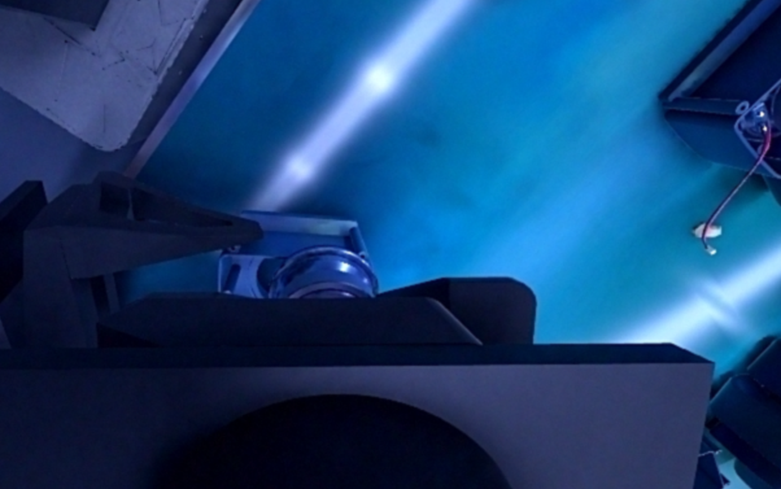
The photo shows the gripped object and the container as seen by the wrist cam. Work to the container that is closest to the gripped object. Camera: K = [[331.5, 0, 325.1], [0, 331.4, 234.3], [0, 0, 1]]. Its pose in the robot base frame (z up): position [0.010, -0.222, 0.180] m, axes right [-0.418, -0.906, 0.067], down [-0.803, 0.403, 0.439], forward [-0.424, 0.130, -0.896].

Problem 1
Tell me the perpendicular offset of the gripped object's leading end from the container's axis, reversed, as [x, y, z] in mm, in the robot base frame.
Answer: [-8.7, 20.2, 0.0]
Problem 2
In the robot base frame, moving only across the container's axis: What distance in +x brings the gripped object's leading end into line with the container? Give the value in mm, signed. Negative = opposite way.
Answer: -9
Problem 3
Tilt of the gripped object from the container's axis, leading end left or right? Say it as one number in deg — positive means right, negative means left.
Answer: -0.4
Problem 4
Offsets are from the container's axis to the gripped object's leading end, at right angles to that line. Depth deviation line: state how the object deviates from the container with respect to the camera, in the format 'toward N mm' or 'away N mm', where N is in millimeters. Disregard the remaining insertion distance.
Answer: toward 16 mm
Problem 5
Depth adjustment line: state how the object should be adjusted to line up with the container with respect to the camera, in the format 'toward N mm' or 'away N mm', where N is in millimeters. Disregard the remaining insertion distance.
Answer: away 16 mm
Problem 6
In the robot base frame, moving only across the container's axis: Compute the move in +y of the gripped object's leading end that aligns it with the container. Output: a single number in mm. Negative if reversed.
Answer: 20
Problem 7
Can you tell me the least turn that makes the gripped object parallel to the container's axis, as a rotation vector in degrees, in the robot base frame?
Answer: [0, 0, 0]
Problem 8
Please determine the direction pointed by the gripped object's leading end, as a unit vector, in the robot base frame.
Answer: [0.01, 0.01, -1.00]
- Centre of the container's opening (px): (294, 305)
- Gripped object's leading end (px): (323, 292)
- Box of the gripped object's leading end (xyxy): [269, 245, 376, 333]
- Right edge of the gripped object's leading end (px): (376, 289)
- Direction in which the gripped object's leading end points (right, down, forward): [-0.07, -0.44, 0.89]
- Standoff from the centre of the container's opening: 12 mm
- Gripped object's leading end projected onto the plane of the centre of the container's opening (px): (322, 278)
